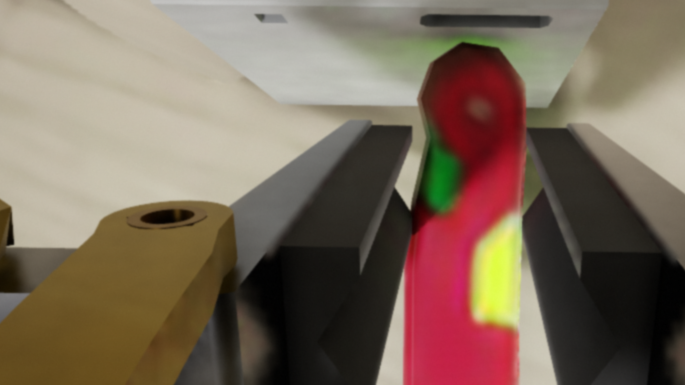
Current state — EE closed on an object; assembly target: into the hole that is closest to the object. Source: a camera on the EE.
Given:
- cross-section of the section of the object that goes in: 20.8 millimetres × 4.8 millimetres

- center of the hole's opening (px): [485, 21]
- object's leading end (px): [474, 43]
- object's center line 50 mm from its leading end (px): [467, 304]
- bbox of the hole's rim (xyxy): [419, 14, 553, 27]
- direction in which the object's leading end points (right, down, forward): [0.03, -0.98, -0.21]
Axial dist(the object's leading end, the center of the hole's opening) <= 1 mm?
yes
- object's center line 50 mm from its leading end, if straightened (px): [470, 315]
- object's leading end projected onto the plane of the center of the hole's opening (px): [474, 38]
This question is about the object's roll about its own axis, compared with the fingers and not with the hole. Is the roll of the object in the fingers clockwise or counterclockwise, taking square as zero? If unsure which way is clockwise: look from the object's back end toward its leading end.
clockwise
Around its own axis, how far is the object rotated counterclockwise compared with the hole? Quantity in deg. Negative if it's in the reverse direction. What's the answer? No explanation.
-13
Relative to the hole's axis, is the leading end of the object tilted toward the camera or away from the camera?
toward
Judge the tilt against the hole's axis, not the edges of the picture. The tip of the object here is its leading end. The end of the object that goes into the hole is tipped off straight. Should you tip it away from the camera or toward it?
away
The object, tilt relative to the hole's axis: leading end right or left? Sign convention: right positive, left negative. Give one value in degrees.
1
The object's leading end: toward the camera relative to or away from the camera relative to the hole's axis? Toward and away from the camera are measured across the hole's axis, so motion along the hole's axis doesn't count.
away
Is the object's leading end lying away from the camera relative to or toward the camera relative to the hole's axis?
away
